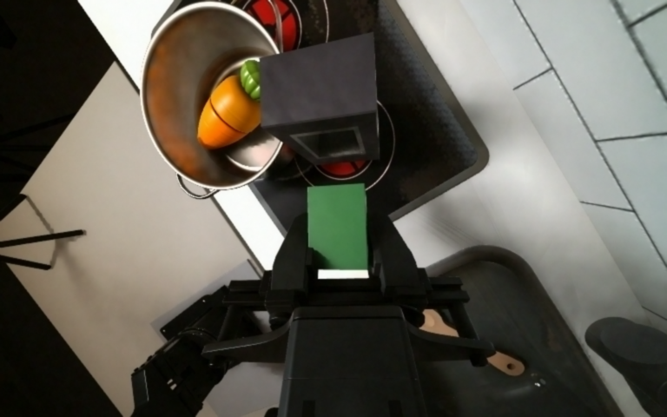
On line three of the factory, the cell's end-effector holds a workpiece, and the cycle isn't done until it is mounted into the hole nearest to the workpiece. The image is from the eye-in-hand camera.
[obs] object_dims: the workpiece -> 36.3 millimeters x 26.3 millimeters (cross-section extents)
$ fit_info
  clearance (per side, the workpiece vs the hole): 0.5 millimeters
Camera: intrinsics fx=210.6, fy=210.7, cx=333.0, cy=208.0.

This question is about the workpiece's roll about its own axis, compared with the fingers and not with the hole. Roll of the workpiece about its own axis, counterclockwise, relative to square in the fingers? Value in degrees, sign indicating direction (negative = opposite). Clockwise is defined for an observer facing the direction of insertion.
8

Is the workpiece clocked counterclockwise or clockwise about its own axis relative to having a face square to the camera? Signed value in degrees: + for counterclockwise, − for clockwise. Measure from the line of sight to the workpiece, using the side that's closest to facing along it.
8

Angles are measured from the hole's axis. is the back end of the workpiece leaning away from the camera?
no
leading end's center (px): (340, 192)
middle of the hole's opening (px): (333, 146)
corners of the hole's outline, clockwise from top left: (296, 137), (353, 129), (361, 153), (319, 157)
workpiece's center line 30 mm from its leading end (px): (342, 248)
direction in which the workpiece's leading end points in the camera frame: [-0.02, -0.99, 0.11]
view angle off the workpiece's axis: 79 degrees

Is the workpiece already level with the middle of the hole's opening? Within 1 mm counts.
no
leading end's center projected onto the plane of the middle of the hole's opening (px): (339, 145)
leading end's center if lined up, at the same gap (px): (335, 192)
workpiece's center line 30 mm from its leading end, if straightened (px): (342, 248)
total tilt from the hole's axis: 5 degrees
